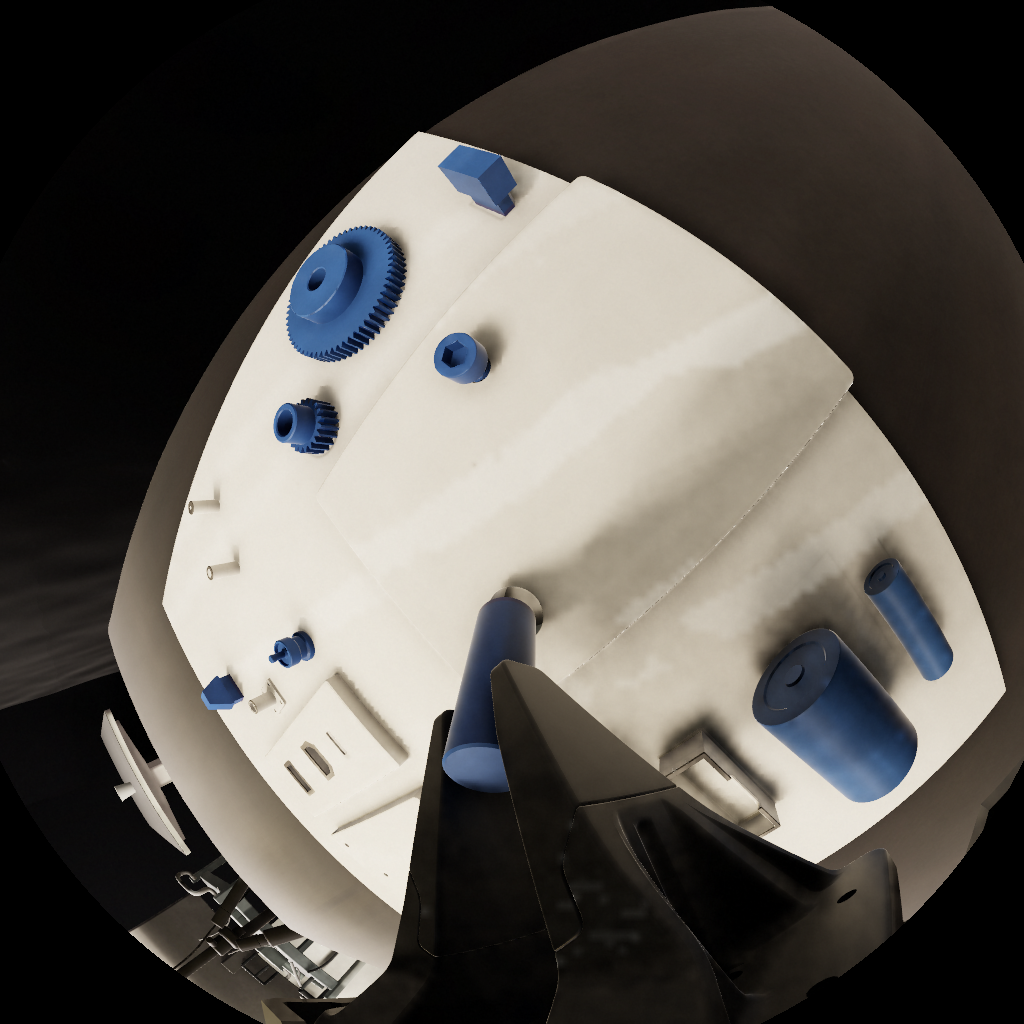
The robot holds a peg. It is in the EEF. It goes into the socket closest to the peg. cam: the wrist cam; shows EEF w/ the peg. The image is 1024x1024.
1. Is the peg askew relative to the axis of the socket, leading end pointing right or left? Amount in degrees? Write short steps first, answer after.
Leading end at (506, 621)
30 mm back along its center line: (496, 698)
If it were straight, that would be at (456, 665)
The difference has a component of 35.8 px right
At about 4.49 px/mm, that's 35.8 / 4.49 = 8.0 mm
Its back end leans asin(8.0 / 30) = 15° that way, so its leading end points left
Final answer: left, 15 degrees
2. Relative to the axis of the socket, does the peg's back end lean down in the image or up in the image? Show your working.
Leading end at (506, 621)
30 mm back along its center line: (496, 698)
If it were straight, that would be at (456, 665)
The difference has a component of 30.5 px down in the image
At about 4.11 px/mm, that's 30.5 / 4.11 = 7.4 mm
Its back end leans asin(7.4 / 30) = 14° that way, so its leading end points up in the image
Final answer: down
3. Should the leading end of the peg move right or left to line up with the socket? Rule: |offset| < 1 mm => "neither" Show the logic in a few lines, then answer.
Leading end at (506, 621), socket at (514, 614)
Gap along the axis ≈ 7.1 mm
Pushed straight in, it lands at (514, 613)
Its miss has a component of 0.0 px right
Scale that way ≈ 3.29 px/mm
Offset = 0.0 / 3.29 = 0.0 mm
Final answer: neither
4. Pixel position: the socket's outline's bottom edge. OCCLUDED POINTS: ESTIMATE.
(514, 641)
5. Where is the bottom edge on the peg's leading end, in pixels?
(507, 644)
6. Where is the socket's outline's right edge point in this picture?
(543, 617)
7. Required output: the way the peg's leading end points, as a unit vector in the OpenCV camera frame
[0.06, -0.31, 0.95]
